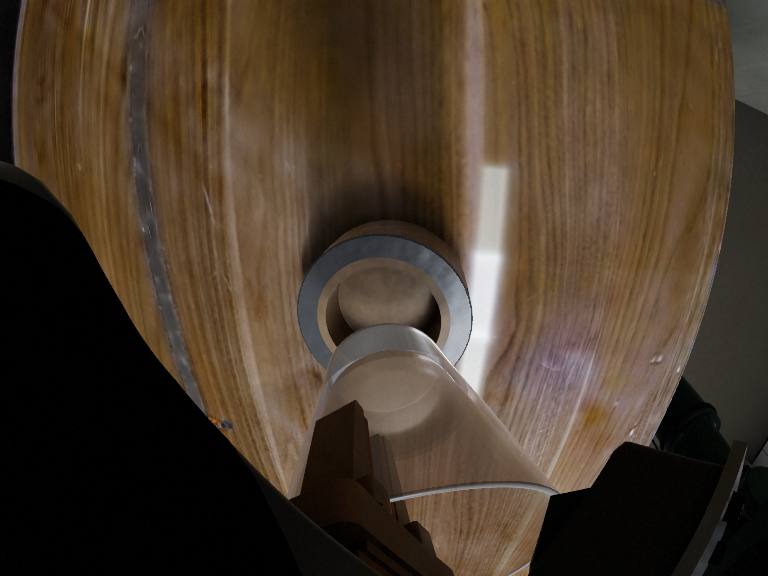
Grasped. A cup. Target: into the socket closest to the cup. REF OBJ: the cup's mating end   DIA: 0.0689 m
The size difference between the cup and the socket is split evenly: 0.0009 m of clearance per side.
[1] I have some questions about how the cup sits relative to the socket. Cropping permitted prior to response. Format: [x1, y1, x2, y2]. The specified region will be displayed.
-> [140, 126, 590, 576]
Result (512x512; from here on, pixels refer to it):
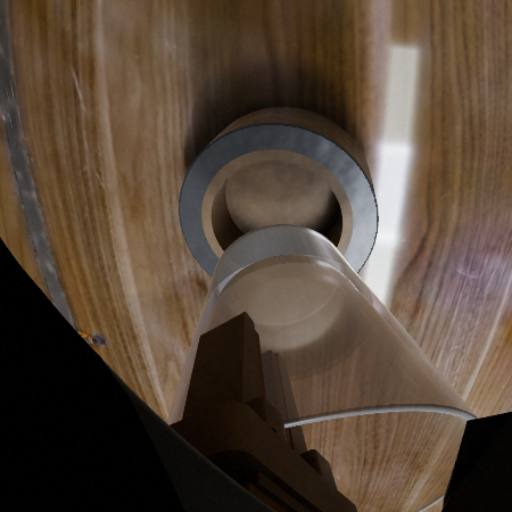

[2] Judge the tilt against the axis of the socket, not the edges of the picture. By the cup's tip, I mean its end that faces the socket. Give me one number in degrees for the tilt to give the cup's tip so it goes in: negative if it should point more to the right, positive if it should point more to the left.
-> -13.9°

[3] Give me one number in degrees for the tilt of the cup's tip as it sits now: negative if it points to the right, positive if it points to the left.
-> +13.9°

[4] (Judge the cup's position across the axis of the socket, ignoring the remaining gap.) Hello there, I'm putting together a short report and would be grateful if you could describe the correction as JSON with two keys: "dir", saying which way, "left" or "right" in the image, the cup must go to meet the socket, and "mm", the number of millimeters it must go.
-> {"dir": "left", "mm": 8}

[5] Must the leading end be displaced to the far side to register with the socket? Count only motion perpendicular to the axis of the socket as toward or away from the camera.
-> No

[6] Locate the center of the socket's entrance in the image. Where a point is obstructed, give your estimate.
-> (275, 223)

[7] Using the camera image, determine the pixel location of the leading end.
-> (279, 279)

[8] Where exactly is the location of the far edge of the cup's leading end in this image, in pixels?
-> (266, 326)

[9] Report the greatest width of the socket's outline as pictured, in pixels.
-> 132 px

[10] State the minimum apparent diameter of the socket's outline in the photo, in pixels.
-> 117 px

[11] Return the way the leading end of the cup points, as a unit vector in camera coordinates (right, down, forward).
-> [-0.11, -0.40, 0.91]

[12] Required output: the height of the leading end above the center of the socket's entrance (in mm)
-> 40 mm

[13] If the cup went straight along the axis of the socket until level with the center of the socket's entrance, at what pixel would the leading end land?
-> (288, 237)

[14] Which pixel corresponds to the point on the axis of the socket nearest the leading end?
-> (263, 263)

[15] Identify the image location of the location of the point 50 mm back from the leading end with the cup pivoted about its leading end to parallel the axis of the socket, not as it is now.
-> (261, 357)
